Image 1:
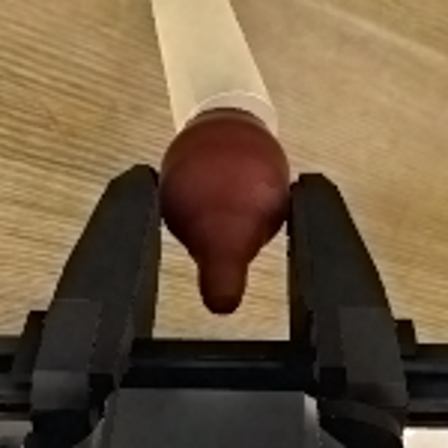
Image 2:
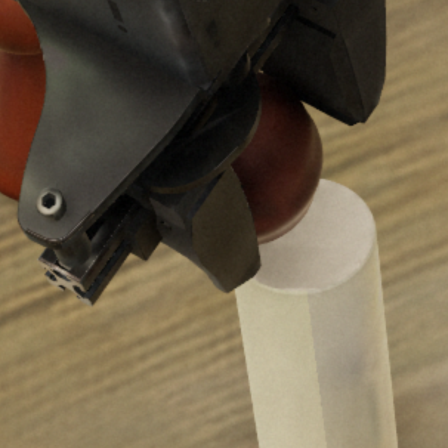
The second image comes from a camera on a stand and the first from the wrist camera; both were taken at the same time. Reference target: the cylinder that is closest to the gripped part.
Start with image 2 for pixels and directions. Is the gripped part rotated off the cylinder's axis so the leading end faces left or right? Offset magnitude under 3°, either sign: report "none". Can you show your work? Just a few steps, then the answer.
Leading end at (252, 189)
10 mm back along its center line: (241, 164)
If it were straight, that would be at (248, 156)
The difference has a component of 7.7 px left
At about 5.19 px/mm, that's 7.7 / 5.19 = 1.5 mm
Its back end leans asin(1.5 / 10) = 9° that way, so its leading end points right
So: Right
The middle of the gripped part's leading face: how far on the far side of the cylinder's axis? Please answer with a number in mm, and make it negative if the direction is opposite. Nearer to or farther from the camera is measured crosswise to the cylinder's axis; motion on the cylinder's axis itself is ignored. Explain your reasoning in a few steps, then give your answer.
Image 2: leading end at (252, 189), cylinder at (301, 232)
Image 1: leading end at (225, 145), cylinder at (230, 135)
Let g be the gap along the axis, d the offset away from image 2's camera, and s the offset to the right in image 2
s ≈ -8.4 mm
In image 2 it looks 9.5 mm out along the axis: 0.63 g + 0.78 d + 0.01 s = 9.5
In image 1 it looks 2.0 mm out along the axis: 0.67 g - 0.34 d + 0.65 s = 2.0
Solving: g = 12.3 mm, d = 2.3 mm
So: +2.3
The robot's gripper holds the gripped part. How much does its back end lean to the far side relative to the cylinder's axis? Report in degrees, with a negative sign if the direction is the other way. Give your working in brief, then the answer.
Leading end at (252, 189)
10 mm back along its center line: (241, 164)
If it were straight, that would be at (248, 156)
The difference has a component of 6.3 px to the near side
At about 3.95 px/mm, that's 6.3 / 3.95 = 1.6 mm
Its back end leans asin(1.6 / 10) = 9° that way, so its leading end points to the far side
So: -9
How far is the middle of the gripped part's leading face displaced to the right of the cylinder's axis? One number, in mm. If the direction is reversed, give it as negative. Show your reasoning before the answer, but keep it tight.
Leading end at (252, 189), cylinder at (301, 232)
Gap along the axis ≈ 12.4 mm
Pushed straight on, it lands at (258, 228)
Its miss has a component of 42.5 px left
Scale that way ≈ 5.05 px/mm
Offset = 42.5 / 5.05 = 8.4 mm
So: -8.4
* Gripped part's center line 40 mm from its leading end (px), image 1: (222, 282)
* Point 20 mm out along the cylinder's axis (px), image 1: (246, 187)
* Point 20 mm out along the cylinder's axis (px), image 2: (293, 167)
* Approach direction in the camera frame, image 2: [0.09, 0.64, 0.76]
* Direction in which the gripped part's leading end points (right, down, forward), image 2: [0.22, 0.49, 0.84]
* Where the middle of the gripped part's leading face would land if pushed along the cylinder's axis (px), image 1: (217, 115)
